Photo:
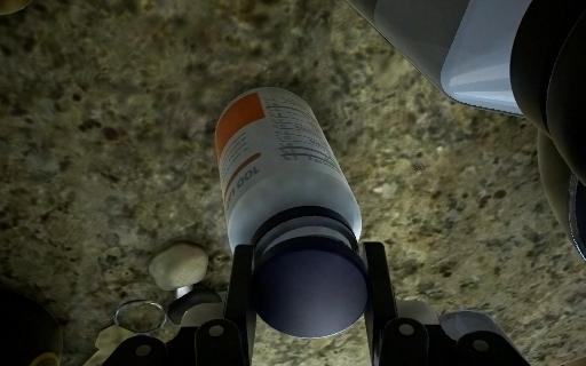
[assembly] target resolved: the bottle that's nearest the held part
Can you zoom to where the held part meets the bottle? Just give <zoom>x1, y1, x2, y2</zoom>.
<zoom>240, 180, 410, 350</zoom>
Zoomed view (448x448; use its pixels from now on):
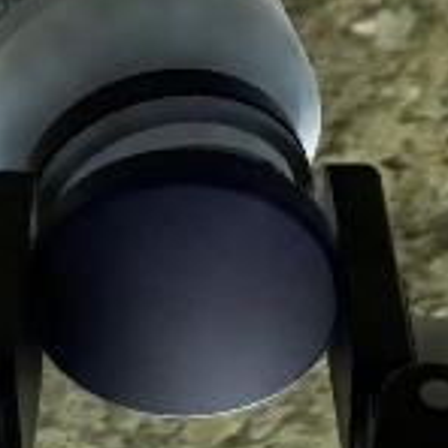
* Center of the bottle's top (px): (181, 246)
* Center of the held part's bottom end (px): (184, 271)
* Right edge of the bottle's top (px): (306, 207)
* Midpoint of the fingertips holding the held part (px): (182, 220)
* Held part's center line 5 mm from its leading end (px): (184, 298)
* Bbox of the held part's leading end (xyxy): [29, 146, 338, 384]
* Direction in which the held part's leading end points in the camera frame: [0.01, -0.50, 0.86]
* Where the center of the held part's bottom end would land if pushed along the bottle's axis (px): (176, 247)
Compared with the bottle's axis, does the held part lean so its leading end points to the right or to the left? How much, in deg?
Right, 10 degrees
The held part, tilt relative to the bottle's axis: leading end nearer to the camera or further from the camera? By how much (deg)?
Further, 6 degrees
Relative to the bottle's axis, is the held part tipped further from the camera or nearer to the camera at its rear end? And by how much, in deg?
Nearer, 6 degrees
